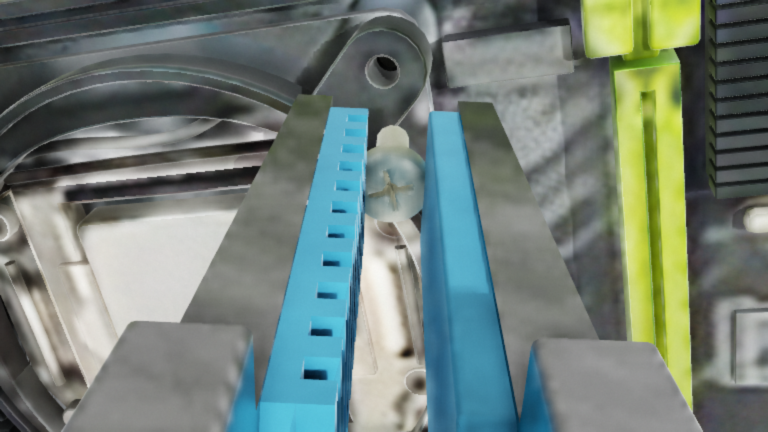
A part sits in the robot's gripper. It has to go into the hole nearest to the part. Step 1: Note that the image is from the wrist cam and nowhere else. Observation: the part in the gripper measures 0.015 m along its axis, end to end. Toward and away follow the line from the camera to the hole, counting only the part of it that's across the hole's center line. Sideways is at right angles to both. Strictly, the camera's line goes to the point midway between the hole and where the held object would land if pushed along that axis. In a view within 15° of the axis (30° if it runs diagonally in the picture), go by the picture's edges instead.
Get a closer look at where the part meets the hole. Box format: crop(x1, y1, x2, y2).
crop(300, 50, 480, 230)
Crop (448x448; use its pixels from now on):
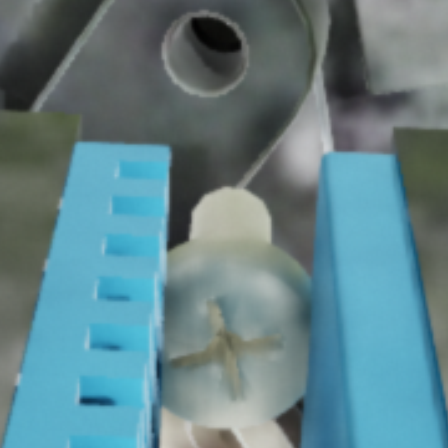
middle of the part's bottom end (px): (231, 222)
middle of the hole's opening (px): (205, 54)
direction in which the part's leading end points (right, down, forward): [0.02, -0.44, 0.90]
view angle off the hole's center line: 19 deg
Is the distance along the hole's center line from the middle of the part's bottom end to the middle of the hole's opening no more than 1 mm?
no
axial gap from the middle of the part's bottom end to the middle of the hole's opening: 12.2 mm
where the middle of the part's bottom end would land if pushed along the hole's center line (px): (264, 141)
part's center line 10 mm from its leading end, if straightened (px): (198, 303)
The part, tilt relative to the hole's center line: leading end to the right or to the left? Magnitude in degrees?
left, 7 deg
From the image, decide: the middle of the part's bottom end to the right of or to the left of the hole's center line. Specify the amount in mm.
right, 4.8 mm
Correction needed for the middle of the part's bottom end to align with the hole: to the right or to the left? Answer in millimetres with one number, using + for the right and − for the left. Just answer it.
-4.8
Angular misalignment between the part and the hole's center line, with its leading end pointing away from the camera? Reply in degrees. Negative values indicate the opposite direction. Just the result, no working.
4
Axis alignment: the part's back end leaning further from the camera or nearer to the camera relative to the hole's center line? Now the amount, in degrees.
nearer, 4 deg
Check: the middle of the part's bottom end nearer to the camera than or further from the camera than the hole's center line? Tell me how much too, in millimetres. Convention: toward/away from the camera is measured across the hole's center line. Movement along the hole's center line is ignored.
further, 3.0 mm
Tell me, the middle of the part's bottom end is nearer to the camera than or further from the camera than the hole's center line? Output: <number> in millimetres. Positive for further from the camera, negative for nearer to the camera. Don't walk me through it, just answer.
3.0
